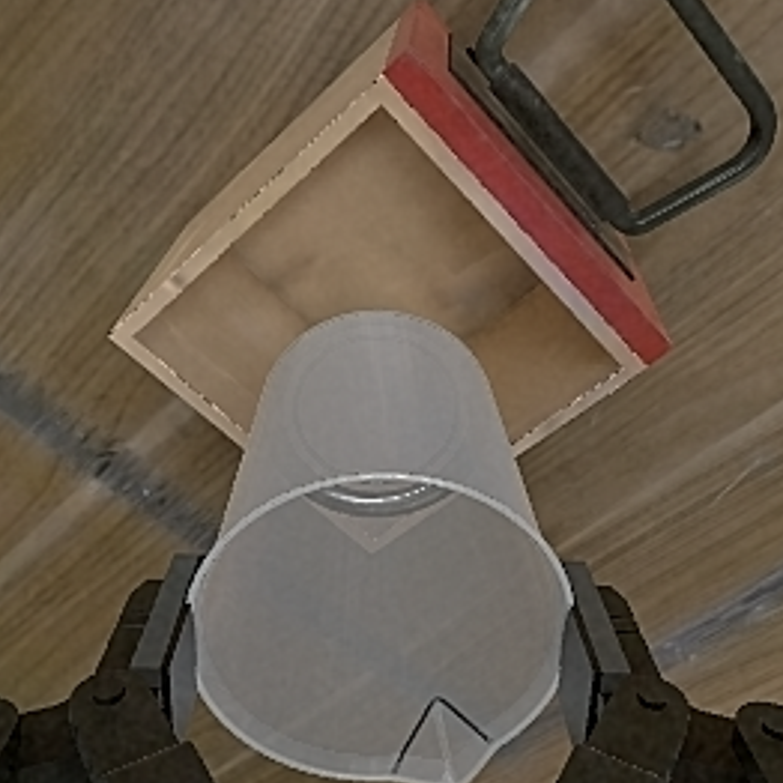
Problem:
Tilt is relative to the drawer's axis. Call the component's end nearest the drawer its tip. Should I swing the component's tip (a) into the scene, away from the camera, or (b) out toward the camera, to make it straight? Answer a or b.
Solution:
b

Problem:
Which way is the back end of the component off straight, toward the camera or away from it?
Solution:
Toward the camera, by 6.8°.

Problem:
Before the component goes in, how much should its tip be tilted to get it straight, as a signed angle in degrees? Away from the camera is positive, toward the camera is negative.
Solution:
-6.8°

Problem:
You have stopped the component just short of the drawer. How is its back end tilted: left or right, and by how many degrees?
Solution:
Right, 4.1°

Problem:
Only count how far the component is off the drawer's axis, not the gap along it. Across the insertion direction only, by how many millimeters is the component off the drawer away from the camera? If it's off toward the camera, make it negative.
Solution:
+15.1 mm

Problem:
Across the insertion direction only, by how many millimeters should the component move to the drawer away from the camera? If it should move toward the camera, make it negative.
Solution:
-15.1 mm

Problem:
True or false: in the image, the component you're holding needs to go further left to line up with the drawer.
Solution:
True

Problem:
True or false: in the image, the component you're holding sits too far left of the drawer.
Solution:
False
